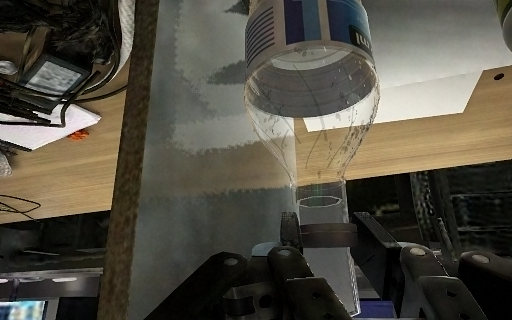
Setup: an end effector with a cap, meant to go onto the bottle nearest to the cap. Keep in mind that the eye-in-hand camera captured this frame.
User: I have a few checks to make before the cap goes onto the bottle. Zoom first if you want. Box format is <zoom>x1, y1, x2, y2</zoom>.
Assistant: <zoom>270, 170, 370, 270</zoom>
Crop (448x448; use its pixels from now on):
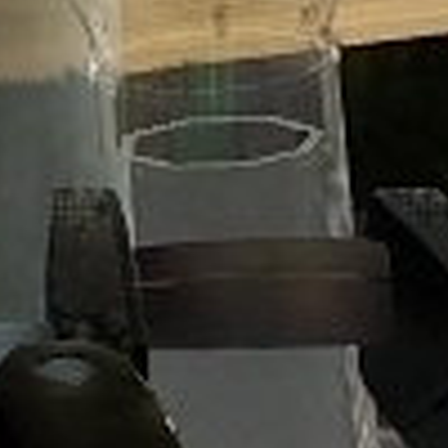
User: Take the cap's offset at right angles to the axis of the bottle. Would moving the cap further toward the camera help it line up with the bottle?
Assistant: Yes
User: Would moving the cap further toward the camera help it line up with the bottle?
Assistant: Yes
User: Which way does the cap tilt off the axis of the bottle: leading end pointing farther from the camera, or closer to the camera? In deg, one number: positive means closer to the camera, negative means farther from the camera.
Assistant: +6
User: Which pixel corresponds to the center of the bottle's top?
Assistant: (218, 143)
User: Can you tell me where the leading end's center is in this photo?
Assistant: (252, 248)
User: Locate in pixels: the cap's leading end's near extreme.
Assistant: (251, 238)
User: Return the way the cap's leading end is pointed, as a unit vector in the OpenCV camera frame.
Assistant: [-0.02, -0.97, 0.25]
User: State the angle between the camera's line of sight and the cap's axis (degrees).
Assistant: 86 deg
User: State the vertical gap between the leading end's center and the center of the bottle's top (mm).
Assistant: 10.0 mm
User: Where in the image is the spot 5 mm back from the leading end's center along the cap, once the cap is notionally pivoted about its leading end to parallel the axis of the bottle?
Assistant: (256, 299)
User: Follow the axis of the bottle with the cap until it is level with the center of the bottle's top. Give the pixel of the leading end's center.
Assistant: (243, 151)
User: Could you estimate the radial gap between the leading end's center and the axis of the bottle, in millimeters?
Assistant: 4.6 mm
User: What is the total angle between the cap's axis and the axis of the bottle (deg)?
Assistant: 6 deg
